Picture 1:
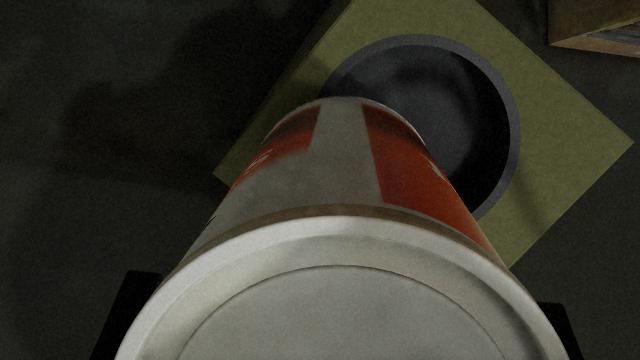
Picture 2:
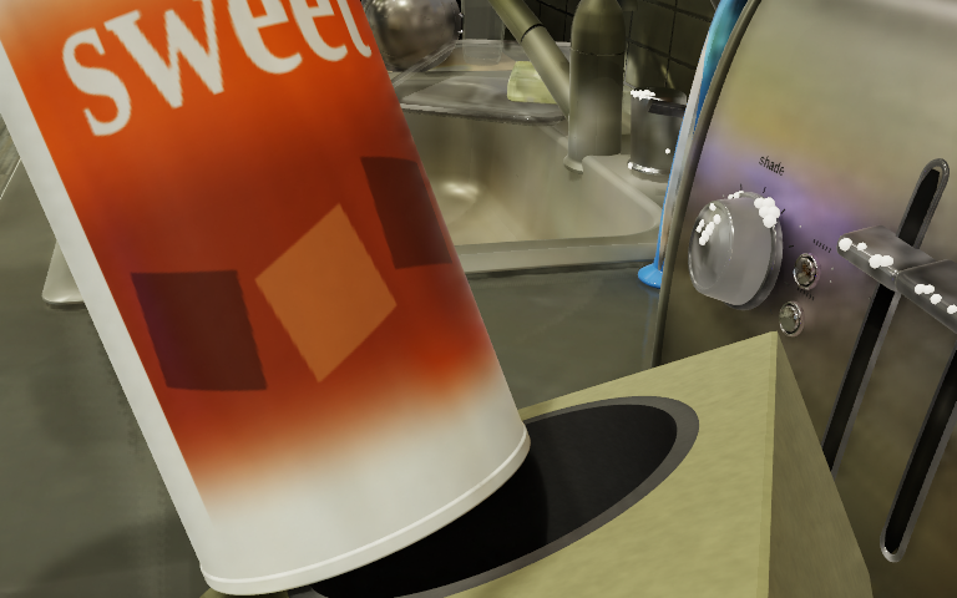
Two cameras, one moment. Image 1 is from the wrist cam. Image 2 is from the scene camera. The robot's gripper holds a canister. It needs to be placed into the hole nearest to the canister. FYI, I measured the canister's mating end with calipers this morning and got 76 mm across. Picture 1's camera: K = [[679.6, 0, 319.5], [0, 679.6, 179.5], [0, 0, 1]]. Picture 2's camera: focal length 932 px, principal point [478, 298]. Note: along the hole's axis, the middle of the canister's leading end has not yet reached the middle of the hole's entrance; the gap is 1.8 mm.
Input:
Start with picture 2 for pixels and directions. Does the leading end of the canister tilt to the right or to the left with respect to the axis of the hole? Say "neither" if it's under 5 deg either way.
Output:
neither
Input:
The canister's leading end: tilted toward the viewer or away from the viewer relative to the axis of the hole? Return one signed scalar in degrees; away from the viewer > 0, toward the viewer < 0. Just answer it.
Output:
1
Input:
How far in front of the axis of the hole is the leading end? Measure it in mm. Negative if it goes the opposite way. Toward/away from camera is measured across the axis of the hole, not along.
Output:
-25
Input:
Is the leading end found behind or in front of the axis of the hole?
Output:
behind
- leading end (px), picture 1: [342, 186]
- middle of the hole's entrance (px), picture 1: [413, 141]
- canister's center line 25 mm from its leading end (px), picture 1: [342, 202]
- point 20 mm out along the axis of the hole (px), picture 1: [416, 151]
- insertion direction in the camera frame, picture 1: [0.06, -0.24, 0.97]
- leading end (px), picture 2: [370, 499]
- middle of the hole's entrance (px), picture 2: [490, 489]
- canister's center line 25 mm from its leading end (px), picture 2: [328, 397]
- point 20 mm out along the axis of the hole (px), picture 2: [451, 399]
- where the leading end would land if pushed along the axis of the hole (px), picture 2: [373, 506]
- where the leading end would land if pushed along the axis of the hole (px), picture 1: [342, 185]
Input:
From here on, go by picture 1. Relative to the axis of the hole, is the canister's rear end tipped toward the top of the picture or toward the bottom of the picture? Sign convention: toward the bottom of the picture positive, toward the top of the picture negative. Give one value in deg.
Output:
-1
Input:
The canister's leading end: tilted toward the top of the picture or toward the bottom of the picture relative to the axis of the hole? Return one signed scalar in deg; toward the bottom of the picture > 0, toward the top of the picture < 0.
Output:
1
